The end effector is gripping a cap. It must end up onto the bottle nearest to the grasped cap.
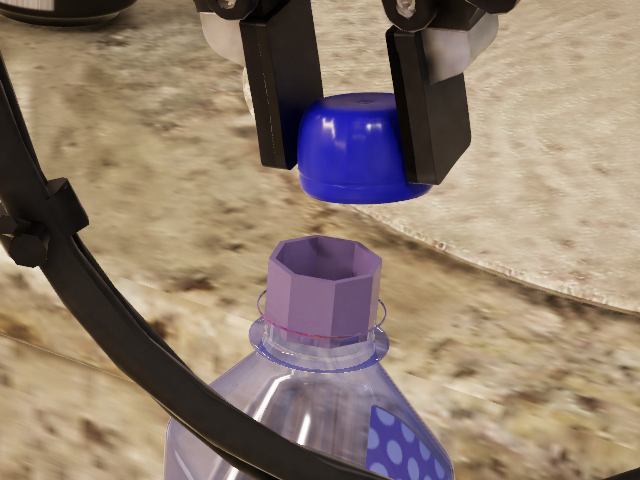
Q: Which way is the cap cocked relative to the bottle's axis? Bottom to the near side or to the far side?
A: near side

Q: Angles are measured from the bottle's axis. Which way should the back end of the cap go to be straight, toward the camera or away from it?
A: Toward the camera, by 9.0°.

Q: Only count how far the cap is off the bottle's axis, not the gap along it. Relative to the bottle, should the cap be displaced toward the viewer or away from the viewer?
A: Toward the viewer

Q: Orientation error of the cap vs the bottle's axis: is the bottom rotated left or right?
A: right

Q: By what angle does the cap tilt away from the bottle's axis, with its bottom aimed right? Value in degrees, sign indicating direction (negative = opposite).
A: 6.6
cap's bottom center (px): x=367, y=189
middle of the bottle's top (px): x=326, y=258
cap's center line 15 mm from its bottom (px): x=366, y=125
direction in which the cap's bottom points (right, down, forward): [0.03, 0.97, 0.26]
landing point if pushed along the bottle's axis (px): x=361, y=251
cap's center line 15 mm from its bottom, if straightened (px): x=373, y=128
